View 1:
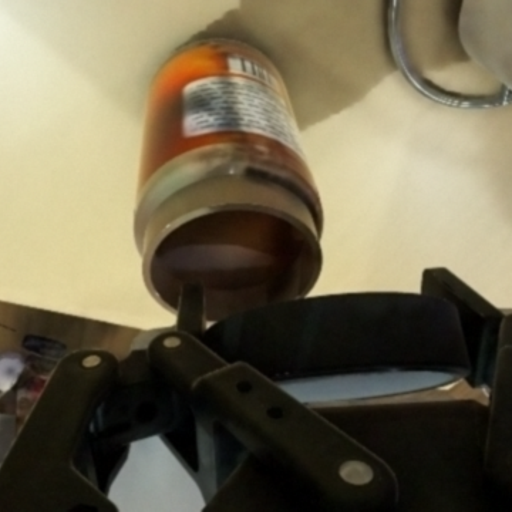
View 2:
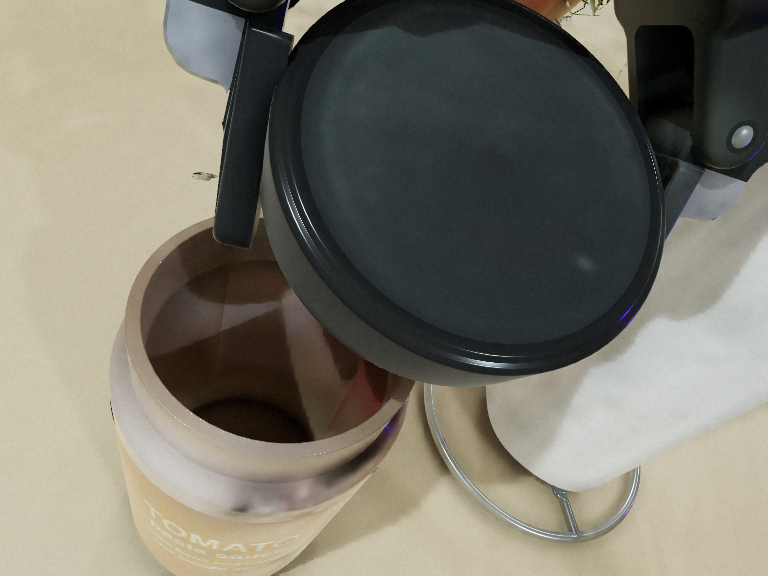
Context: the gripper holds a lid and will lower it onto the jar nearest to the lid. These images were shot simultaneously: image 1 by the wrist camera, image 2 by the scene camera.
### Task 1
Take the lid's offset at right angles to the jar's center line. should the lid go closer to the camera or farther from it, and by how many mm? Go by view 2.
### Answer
closer to the camera, 16.3 mm
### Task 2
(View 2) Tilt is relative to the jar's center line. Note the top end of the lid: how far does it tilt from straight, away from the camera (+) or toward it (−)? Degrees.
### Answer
-21.2°
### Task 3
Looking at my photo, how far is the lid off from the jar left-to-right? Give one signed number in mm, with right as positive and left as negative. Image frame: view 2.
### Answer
+21.8 mm
